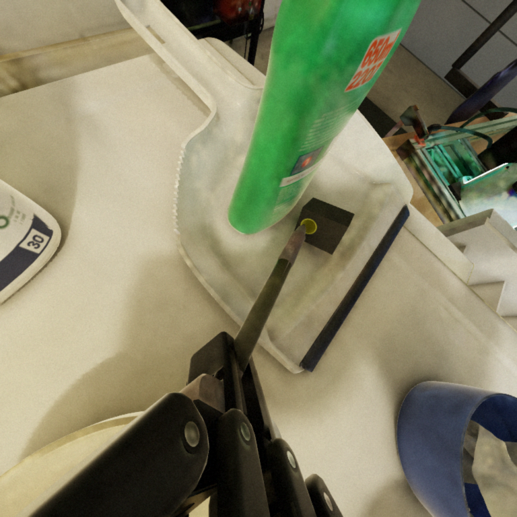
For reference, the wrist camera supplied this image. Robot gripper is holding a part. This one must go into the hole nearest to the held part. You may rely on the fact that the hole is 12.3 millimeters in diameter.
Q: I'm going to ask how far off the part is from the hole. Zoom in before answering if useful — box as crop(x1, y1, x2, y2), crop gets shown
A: crop(240, 190, 340, 290)
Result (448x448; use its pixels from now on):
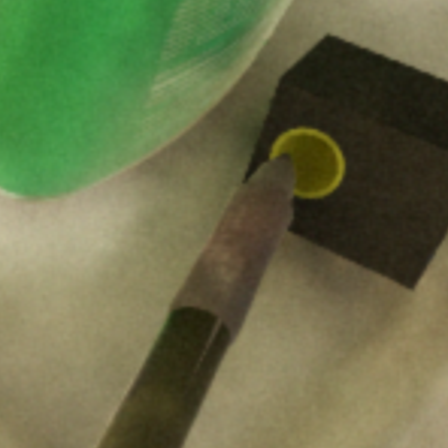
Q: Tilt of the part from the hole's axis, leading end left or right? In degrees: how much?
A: 6° left
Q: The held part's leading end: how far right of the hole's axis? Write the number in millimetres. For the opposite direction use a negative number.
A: -1.6
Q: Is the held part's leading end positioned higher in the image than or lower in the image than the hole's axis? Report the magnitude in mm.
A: 4.5 mm higher
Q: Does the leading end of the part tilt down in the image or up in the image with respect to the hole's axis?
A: up
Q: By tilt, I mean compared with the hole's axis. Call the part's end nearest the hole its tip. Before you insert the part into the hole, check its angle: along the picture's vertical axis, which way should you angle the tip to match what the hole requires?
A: Down
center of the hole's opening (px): (306, 163)
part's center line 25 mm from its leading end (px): (244, 239)
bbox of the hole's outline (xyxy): [275, 133, 338, 192]
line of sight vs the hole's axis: 30°
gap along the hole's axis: 8.7 mm
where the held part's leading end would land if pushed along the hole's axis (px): (301, 140)
